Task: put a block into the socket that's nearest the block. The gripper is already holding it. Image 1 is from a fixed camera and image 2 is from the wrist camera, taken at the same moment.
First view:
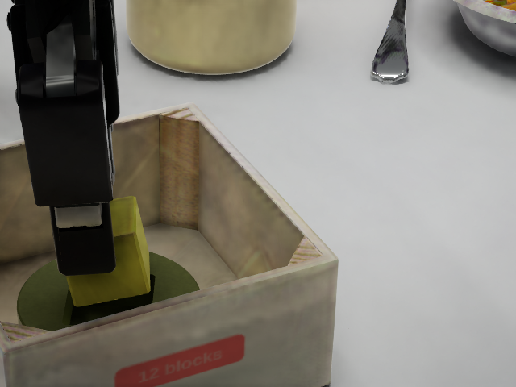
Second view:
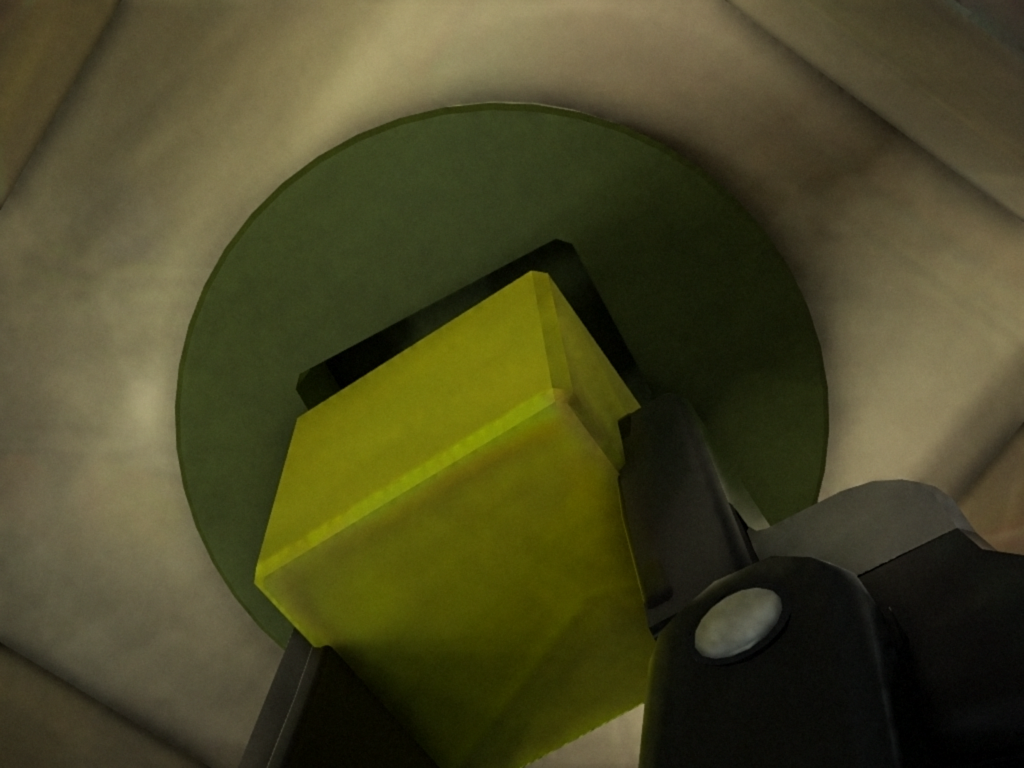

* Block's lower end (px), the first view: (112, 280)
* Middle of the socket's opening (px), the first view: (109, 298)
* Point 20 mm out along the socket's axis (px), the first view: (108, 257)
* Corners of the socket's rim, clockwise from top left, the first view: (71, 272), (155, 274), (149, 326), (61, 324)
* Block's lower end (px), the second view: (496, 452)
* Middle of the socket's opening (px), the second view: (501, 440)
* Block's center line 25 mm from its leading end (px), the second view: (506, 595)
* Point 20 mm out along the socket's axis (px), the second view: (497, 501)
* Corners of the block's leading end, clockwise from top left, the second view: (289, 420), (542, 259), (695, 483), (457, 619)
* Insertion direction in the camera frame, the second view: [0.01, -0.24, 0.97]
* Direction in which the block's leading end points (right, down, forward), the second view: [-0.04, -0.43, 0.90]
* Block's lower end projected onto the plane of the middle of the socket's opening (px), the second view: (498, 426)
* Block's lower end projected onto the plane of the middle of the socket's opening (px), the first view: (113, 299)

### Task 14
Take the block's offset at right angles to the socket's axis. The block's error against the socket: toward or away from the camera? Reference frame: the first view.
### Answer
Toward

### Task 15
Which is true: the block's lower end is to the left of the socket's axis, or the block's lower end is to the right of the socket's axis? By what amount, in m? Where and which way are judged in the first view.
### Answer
Right, 0.001 m

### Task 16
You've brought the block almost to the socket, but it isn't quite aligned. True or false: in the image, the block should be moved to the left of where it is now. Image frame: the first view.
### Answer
True

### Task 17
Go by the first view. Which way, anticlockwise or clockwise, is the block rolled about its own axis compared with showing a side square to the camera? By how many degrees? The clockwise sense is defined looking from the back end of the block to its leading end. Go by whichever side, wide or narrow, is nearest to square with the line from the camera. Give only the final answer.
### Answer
Clockwise, 8°

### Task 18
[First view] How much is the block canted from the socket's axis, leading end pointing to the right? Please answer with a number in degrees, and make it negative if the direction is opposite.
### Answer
11

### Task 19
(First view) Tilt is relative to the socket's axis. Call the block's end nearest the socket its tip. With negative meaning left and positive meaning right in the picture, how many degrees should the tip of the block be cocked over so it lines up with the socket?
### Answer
-11°

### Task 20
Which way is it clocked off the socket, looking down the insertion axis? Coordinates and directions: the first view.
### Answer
Counterclockwise

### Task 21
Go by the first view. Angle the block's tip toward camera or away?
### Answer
away

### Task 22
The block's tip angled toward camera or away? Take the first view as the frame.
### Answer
toward

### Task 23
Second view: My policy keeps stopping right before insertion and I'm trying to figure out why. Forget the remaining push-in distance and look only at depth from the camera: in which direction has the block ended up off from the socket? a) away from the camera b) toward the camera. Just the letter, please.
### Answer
b

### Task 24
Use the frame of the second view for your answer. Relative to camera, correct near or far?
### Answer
Far
